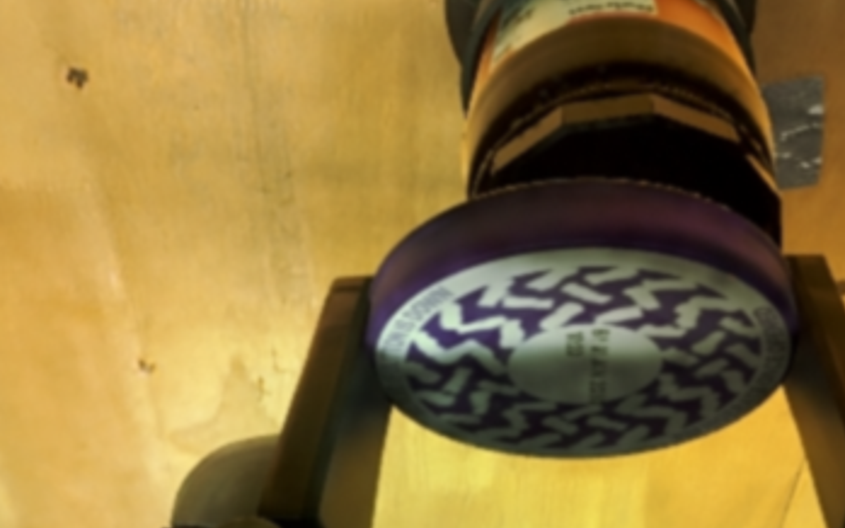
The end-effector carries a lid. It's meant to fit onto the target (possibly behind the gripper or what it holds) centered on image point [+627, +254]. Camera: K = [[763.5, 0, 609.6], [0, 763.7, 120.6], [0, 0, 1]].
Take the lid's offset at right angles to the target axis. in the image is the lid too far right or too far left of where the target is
too far left

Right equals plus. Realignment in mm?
8.1 mm

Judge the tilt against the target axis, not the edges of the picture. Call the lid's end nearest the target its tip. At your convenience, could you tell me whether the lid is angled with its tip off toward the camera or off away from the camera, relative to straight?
Toward

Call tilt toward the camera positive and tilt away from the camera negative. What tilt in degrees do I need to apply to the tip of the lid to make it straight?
-16.0°

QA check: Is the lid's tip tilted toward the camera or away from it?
The tip is tilted 16.0° toward the camera.

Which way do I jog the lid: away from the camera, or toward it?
away
